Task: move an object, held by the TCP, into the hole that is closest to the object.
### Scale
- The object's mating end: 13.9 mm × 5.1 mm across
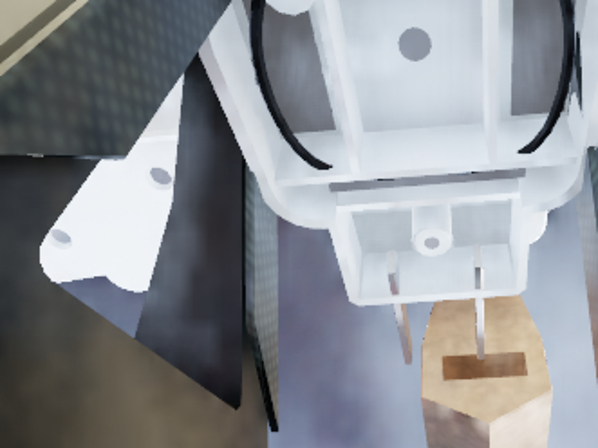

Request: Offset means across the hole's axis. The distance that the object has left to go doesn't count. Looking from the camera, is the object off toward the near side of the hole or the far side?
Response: Far side
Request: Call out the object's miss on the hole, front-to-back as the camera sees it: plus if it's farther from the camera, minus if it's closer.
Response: +3.0 mm
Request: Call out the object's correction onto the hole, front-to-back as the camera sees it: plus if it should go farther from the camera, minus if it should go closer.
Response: -3.0 mm
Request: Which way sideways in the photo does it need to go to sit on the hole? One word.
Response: right
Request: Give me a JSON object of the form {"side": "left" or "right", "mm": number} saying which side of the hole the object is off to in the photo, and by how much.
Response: {"side": "left", "mm": 6.7}
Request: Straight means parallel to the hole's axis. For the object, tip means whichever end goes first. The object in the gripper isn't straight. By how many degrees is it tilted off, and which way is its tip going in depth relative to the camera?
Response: 7°, tip away from the camera
